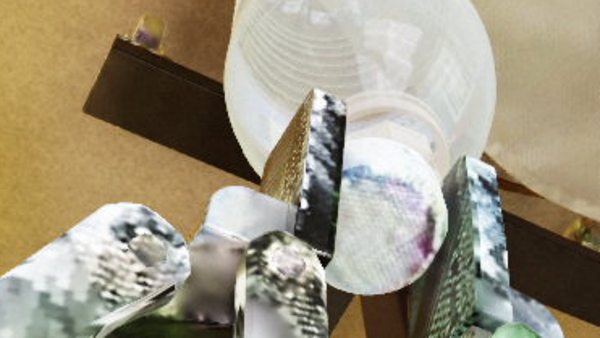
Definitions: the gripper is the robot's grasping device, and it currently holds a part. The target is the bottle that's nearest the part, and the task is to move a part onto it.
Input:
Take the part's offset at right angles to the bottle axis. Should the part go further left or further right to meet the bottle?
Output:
right
